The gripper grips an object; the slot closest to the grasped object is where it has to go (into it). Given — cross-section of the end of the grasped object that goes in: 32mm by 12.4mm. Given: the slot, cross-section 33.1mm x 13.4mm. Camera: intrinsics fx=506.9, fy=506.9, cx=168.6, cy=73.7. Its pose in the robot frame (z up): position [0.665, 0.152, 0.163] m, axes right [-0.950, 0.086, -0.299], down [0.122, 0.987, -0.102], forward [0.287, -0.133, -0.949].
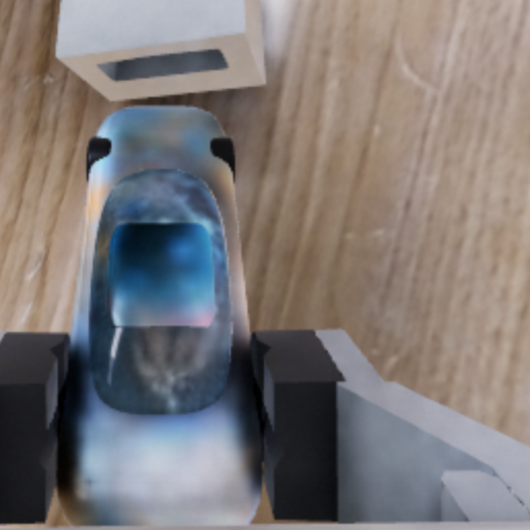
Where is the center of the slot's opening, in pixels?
[162, 65]
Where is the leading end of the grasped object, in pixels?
[161, 107]
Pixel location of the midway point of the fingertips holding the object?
[160, 370]
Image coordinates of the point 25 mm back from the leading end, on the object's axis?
[160, 200]
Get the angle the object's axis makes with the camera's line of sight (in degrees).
50°
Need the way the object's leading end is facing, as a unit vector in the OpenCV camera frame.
[-0.01, -0.73, 0.69]
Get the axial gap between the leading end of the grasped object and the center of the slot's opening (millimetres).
13.0 mm
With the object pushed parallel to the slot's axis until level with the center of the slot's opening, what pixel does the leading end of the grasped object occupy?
[161, 58]
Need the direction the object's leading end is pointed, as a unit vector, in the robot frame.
[0.12, -0.81, -0.58]
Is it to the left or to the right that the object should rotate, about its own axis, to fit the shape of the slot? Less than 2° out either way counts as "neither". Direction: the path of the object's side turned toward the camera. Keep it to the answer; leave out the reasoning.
Left
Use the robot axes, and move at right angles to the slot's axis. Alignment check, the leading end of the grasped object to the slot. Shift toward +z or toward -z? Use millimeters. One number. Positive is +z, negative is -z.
-4.1
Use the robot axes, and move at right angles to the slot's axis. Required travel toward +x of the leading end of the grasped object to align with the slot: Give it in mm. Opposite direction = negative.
1.3
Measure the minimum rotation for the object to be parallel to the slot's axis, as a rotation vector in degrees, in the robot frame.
[-19, 2, -7]
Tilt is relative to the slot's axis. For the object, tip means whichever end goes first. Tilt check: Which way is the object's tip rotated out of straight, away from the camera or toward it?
The tip is rotated 21° away from the camera.
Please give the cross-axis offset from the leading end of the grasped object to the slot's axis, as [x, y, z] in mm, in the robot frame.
[1.3, 1.2, -4.1]
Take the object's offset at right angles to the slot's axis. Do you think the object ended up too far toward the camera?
Yes
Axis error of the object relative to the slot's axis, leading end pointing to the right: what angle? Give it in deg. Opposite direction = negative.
0
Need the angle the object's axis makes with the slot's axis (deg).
21°
